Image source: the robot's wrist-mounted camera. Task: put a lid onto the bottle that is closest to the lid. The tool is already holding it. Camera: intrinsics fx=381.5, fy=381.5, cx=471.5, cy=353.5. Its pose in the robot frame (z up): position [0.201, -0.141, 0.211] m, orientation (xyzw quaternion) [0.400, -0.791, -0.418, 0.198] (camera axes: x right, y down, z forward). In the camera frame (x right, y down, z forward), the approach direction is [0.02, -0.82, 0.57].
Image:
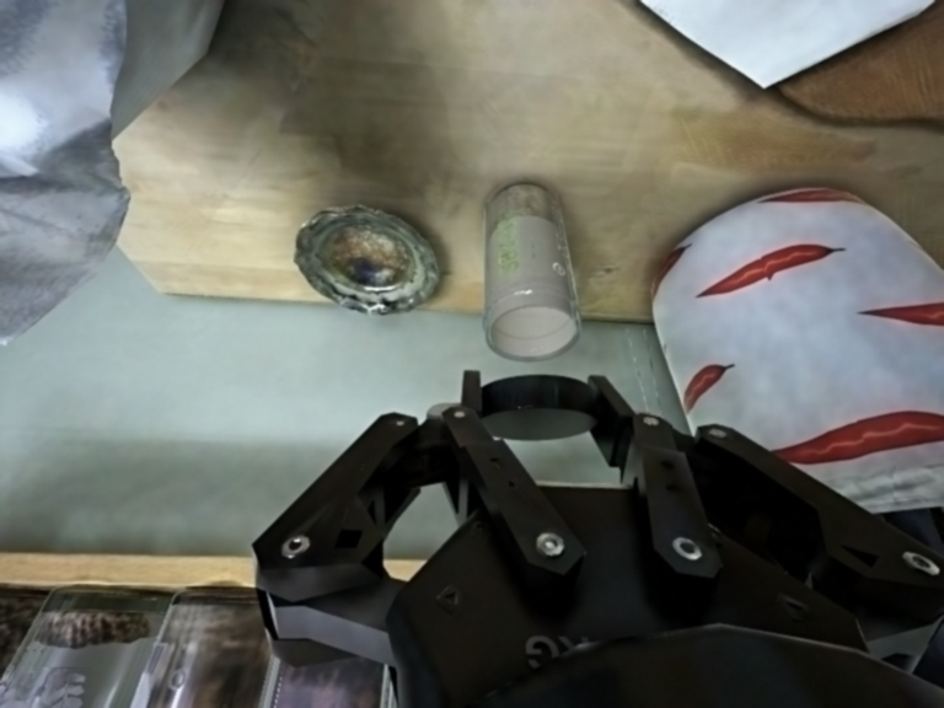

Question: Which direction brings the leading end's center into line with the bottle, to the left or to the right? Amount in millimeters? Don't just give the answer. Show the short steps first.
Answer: Leading end at [533, 397], bottle at [532, 336]
Gap along the axis ≈ 34.0 mm
Pushed straight on, it lands at [528, 334]
Its miss has a component of 4.1 px to the left
Scale that way ≈ 2.11 px/mm
Offset = 4.1 / 2.11 = 1.9 mm
Answer: right, 1.9 mm
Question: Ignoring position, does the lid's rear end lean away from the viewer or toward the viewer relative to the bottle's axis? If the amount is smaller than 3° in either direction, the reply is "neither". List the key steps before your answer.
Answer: If it were straight, the lid would be seen about 62° from end-on
It's seen about 70° from end-on
Its rear end leans 70 - 62 = 8° away from the viewer, so its leading end points toward the viewer
Answer: away
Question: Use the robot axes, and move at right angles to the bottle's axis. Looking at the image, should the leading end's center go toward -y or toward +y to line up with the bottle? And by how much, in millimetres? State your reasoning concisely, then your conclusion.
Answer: Move to the right ≈ 1.9 mm, along [-0.45, -0.89, 0.00]
Move away from the viewer ≈ 1.1 mm, along [-0.89, 0.45, 0.00]
y: 1.9 × -0.89 + 1.1 × 0.45 = -1.2 mm
Answer: -y, 1.2 mm
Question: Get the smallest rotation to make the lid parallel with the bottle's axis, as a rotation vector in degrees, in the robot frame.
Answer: [5, 7, 0]
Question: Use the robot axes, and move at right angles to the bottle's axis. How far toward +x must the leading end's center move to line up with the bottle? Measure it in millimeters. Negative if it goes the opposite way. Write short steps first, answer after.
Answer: Move to the right ≈ 1.9 mm, along [-0.45, -0.89, 0.00]
Move away from the viewer ≈ 1.1 mm, along [-0.89, 0.45, 0.00]
x: 1.9 × -0.45 + 1.1 × -0.89 = -1.8 mm
Answer: -1.8
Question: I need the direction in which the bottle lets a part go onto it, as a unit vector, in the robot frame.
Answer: [0.00, 0.00, -1.00]
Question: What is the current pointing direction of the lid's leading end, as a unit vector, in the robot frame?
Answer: [0.12, -0.09, -0.99]
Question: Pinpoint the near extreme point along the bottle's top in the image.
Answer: [529, 303]
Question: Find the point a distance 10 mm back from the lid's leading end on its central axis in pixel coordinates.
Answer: [534, 420]
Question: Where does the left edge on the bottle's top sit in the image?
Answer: [485, 340]
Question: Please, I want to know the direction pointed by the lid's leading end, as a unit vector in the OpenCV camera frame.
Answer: [0.02, -0.90, 0.44]
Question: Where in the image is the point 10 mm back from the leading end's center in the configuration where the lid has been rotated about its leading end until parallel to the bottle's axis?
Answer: [534, 419]
